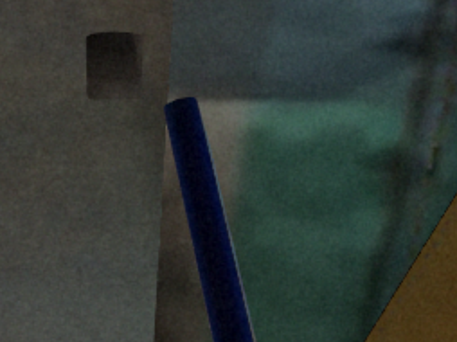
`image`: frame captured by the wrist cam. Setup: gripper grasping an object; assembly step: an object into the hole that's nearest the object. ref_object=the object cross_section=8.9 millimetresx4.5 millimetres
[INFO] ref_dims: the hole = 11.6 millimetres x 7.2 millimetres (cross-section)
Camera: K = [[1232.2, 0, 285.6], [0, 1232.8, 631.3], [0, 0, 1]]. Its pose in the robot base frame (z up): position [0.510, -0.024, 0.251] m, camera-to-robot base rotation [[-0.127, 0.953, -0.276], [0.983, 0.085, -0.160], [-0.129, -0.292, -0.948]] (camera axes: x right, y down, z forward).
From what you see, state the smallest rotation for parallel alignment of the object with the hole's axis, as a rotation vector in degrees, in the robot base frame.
[-3, 9, -5]

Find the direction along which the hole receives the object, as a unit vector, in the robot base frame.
[-0.97, -0.26, 0.00]

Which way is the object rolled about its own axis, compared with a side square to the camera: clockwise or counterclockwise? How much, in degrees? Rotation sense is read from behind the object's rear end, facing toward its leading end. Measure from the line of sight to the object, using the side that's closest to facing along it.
4° counterclockwise

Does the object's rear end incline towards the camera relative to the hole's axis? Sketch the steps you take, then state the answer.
If it were straight, the object would be seen about 49° from end-on
It's seen about 39° from end-on
Its rear end leans 49 - 39 = 10° towards the camera, so its leading end points away from the camera
Answer: Yes

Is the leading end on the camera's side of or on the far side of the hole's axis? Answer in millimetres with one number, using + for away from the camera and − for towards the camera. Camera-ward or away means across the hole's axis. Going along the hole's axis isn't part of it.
4.9

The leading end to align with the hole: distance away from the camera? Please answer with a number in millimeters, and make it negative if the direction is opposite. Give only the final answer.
-4.9

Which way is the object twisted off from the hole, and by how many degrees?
Counterclockwise, 16°

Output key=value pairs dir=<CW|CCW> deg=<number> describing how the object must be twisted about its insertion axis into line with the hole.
dir=CW deg=16

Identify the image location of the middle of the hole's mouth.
(114,66)

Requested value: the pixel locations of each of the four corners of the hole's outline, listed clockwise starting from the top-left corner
(85,31), (143,31), (141,99), (87,100)

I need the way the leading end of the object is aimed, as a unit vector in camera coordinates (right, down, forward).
[-0.19, -0.86, 0.47]

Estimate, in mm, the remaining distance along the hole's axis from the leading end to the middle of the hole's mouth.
6.1 mm

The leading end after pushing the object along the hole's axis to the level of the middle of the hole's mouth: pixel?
(181,88)
